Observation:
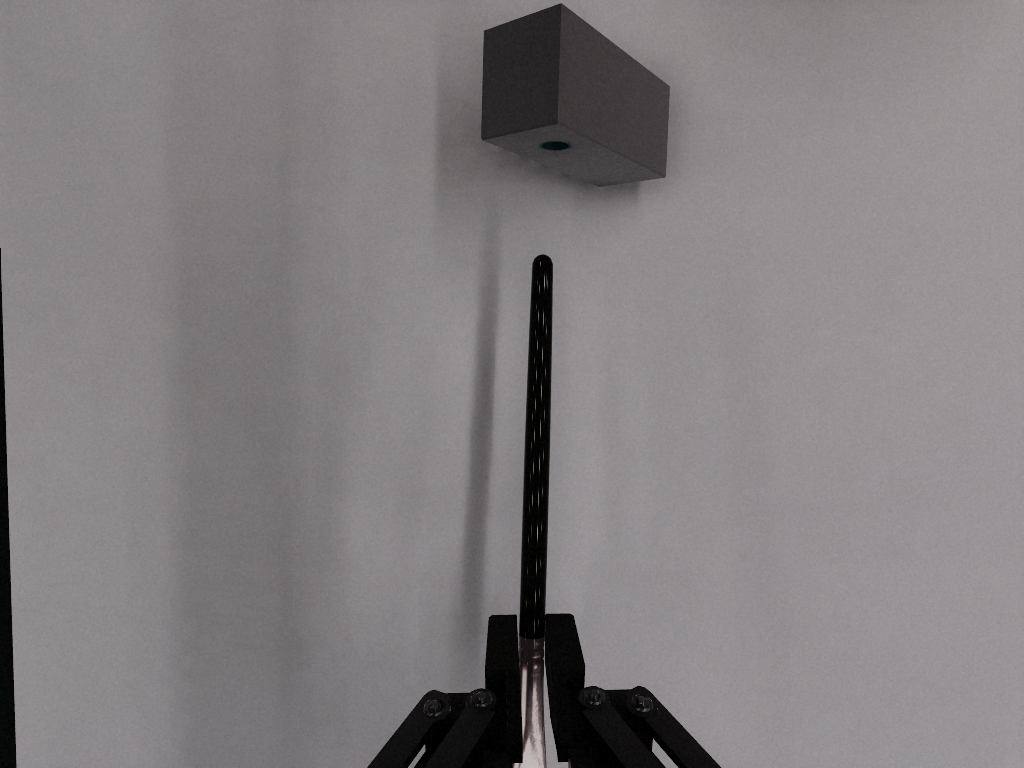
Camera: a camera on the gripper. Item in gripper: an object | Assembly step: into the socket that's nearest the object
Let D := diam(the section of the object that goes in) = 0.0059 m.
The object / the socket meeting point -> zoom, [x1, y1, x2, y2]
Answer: [390, 50, 680, 340]
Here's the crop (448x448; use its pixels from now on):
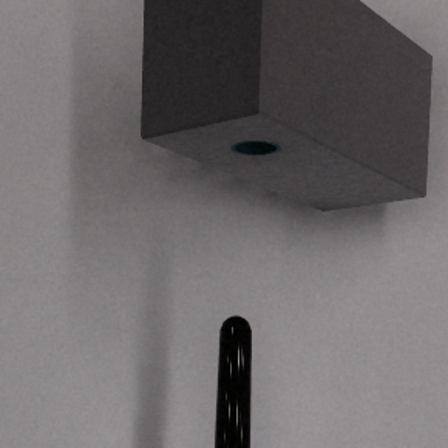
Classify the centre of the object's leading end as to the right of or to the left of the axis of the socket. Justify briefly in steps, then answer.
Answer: Leading end at (236,316), socket at (255,148)
Gap along the axis ≈ 27.8 mm
Pushed straight in, it lands at (241,152)
Its miss has a component of 14.1 px to the left
Scale that way ≈ 5.9 px/mm
Offset = 14.1 / 5.9 = 2.4 mm
Answer: Left
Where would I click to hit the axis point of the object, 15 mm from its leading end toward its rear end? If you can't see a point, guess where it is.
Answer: (233,402)
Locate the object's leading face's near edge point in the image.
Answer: (236,312)
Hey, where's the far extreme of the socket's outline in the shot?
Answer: (255,154)
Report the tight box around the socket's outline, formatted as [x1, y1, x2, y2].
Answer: [234, 141, 276, 154]
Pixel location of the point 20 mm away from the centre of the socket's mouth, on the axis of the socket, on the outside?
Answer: (251,268)
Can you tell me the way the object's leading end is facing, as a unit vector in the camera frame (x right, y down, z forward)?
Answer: [0.03, -1.00, 0.04]
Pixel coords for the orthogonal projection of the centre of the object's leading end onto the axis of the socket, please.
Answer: (250,314)
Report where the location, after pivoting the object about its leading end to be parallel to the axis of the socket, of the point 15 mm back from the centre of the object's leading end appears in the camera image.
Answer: (233,403)
